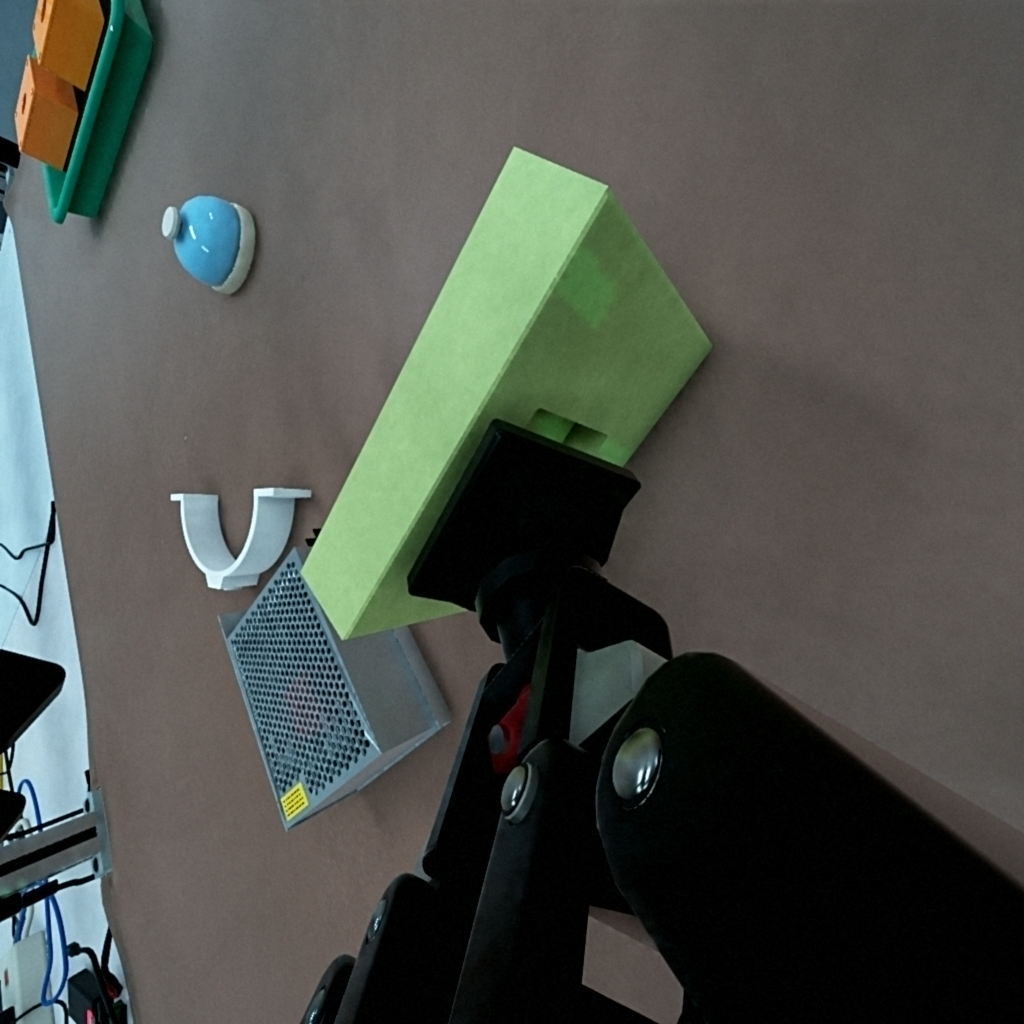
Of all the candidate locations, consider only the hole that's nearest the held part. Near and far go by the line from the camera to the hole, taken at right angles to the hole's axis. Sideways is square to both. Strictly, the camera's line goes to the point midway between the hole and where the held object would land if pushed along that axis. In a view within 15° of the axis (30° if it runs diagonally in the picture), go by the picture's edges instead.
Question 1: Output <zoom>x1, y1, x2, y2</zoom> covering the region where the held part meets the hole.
<zoom>210, 130, 710, 630</zoom>
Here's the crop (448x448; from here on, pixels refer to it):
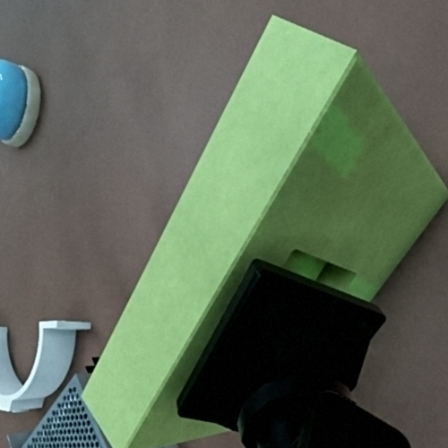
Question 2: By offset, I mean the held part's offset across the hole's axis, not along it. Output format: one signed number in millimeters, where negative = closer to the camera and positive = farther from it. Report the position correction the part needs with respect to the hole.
21
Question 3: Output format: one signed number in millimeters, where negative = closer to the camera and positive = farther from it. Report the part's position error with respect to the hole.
-21
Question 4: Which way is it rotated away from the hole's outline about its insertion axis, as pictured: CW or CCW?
CCW
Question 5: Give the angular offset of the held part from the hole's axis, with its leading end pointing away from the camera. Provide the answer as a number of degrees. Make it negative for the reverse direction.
25
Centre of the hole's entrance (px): (283, 331)
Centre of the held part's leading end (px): (273, 353)
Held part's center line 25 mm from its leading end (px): (295, 421)
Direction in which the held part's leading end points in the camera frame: [-0.21, -0.63, 0.75]
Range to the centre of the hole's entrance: 14.2 cm
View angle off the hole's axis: 63°
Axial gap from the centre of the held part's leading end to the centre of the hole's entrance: 13 mm
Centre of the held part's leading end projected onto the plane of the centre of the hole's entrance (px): (245, 325)
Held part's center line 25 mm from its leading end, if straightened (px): (335, 415)
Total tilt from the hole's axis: 30°
